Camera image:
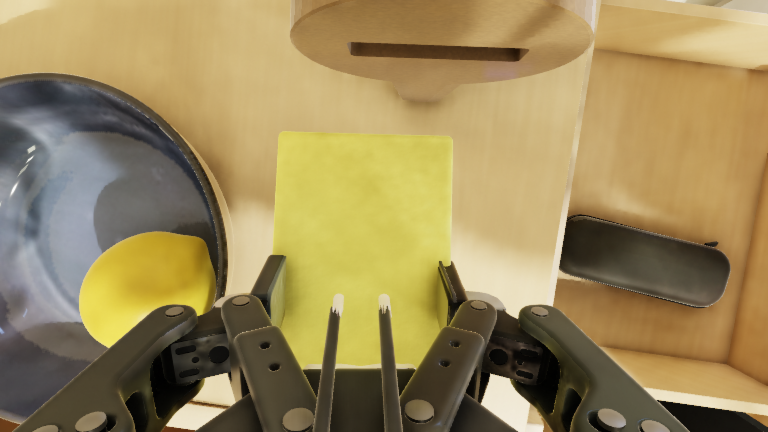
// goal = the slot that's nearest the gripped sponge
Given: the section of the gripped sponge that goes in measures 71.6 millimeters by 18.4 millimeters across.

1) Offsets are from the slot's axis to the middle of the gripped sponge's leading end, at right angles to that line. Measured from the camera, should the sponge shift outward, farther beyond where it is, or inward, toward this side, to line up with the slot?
Inward
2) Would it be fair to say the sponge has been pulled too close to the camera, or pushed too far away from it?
pushed
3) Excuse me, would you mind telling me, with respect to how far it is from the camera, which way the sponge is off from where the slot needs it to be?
Too far from the camera
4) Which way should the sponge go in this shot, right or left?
It should go right.
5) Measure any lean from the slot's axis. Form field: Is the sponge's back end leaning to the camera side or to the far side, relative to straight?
The back end leans 7° to the camera side.
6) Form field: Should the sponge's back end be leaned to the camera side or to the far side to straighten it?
The back end should be leaned 7° to the far side.
